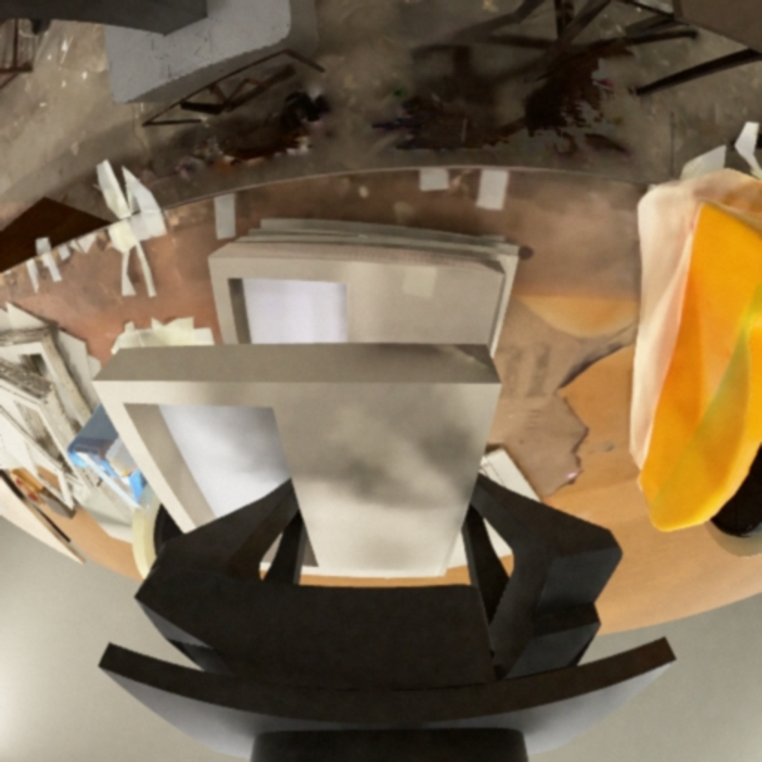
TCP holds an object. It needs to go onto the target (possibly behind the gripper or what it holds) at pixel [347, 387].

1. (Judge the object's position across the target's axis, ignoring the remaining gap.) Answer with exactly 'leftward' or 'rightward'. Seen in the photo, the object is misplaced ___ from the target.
leftward

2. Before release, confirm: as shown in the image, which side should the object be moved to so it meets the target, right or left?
Right

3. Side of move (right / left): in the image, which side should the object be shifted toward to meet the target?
Right

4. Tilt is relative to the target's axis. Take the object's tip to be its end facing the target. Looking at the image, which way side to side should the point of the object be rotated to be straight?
Right

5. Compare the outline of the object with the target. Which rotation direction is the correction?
Clockwise

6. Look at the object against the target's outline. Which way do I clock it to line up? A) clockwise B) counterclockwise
A

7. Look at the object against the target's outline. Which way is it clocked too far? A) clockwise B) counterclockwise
B

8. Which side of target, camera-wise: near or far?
Far.
